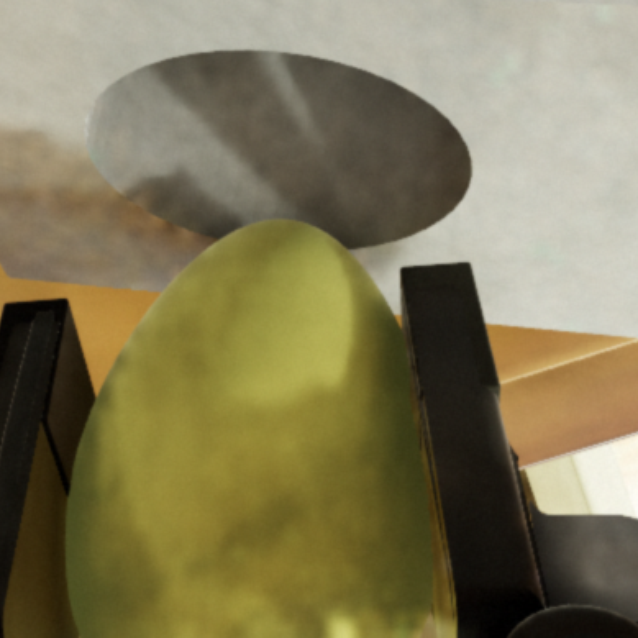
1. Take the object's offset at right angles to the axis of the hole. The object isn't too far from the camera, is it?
Yes, it is.
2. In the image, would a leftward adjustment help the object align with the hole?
Yes
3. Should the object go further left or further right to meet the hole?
left
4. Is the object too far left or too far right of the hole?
right
